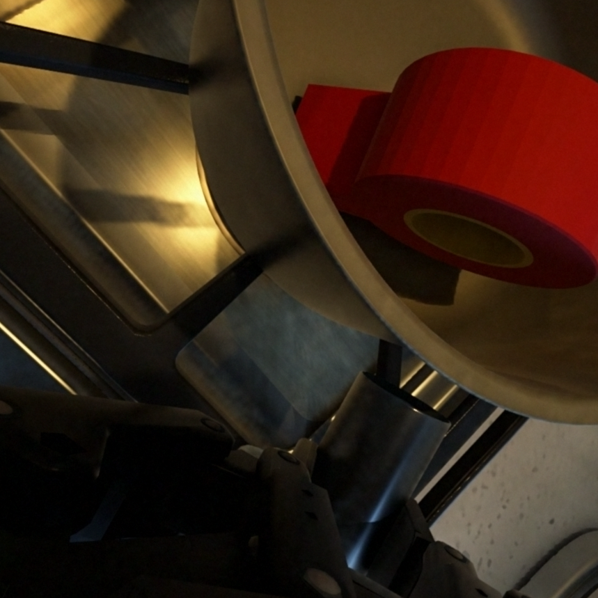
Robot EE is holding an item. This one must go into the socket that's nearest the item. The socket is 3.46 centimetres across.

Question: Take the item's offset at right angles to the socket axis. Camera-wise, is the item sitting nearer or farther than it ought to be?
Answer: farther

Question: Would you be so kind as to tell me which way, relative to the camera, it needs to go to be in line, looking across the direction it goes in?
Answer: Toward the camera

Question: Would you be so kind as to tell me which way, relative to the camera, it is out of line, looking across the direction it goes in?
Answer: Away from the camera

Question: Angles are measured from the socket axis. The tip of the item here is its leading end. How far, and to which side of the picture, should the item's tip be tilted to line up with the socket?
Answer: 8° to the left

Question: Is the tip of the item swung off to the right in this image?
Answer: Yes.

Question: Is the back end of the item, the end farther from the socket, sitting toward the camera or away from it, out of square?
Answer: Away from it

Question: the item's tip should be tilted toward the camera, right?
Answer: no

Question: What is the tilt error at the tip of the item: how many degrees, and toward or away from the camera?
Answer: 4° toward the camera
